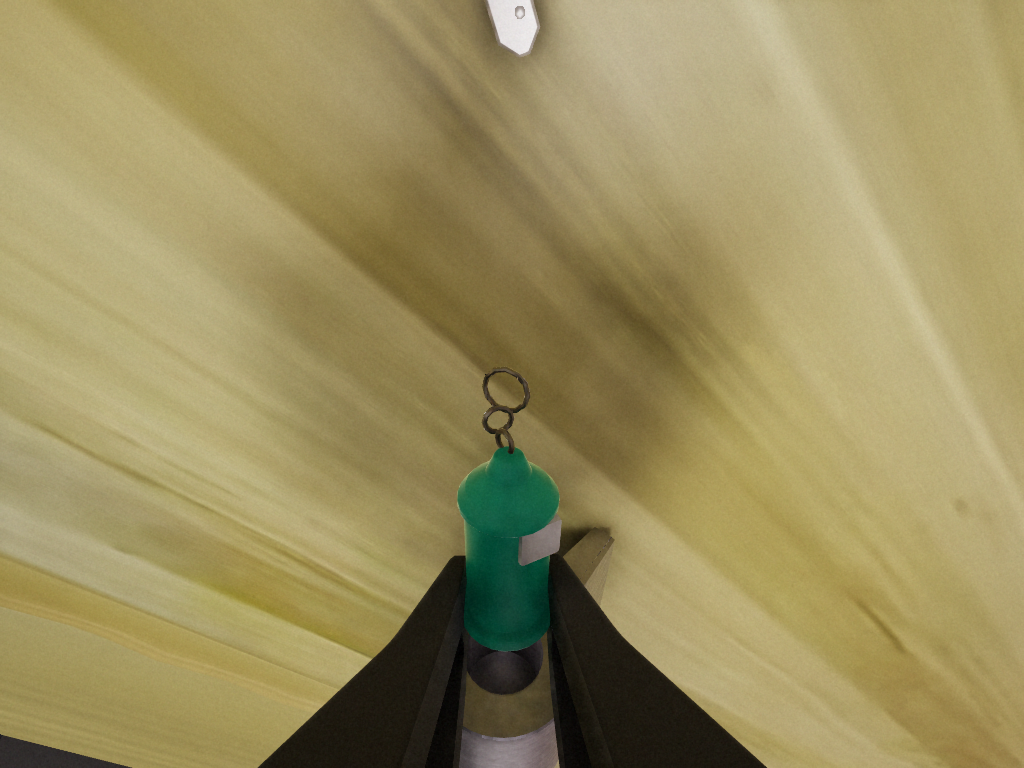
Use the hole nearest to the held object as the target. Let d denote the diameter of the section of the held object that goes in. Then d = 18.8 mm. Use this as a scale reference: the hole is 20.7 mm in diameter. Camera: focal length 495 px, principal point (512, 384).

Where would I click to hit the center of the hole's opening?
(503, 651)

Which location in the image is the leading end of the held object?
(506, 608)

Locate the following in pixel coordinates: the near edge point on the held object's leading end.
(505, 653)

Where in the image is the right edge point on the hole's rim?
(543, 652)

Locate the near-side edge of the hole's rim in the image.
(502, 694)

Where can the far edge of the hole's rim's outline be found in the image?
(504, 613)

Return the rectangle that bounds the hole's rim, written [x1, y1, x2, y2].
[463, 613, 543, 694]

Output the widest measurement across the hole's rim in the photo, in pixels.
82 px

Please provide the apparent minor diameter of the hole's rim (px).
80 px

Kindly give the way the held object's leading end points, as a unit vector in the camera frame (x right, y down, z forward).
[-0.01, 0.87, 0.49]

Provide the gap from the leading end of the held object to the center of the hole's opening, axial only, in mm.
35 mm

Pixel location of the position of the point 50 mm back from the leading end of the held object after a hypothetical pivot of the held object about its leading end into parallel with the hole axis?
(512, 420)

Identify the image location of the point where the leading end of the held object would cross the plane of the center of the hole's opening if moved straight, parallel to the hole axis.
(504, 688)

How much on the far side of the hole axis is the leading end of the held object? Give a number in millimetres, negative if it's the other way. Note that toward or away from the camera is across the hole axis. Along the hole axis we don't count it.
-9

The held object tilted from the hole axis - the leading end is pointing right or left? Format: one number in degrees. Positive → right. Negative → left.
+1

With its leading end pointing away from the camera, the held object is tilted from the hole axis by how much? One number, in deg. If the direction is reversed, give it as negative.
-6

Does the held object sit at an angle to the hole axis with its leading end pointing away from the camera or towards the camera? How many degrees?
Towards, 6°

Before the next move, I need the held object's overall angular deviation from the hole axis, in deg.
6°

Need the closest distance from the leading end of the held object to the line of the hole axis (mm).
9 mm
